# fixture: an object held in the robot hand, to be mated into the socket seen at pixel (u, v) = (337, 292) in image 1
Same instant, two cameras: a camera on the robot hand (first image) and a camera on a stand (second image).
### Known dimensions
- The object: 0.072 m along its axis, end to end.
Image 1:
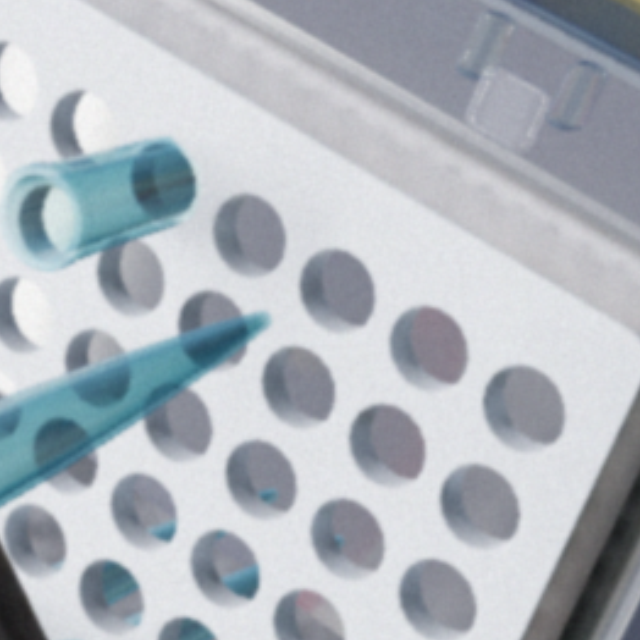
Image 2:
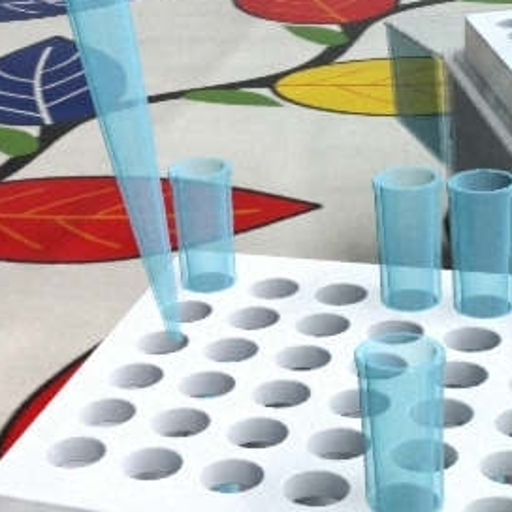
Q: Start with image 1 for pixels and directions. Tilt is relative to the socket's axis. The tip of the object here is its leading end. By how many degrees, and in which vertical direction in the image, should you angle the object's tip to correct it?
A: 3.3° down
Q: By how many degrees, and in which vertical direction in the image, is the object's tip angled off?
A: 3.3° up
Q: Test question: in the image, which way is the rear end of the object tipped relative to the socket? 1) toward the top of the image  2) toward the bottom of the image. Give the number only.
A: 2
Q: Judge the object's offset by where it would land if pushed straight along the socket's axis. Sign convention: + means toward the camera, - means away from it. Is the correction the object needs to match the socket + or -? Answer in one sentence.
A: The correction is -.
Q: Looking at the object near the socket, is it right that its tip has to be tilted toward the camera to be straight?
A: Yes
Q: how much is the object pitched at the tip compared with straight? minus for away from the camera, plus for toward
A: -6.6°
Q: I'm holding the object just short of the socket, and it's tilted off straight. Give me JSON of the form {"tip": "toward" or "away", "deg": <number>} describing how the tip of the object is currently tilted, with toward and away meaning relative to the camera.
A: {"tip": "away", "deg": 6.6}
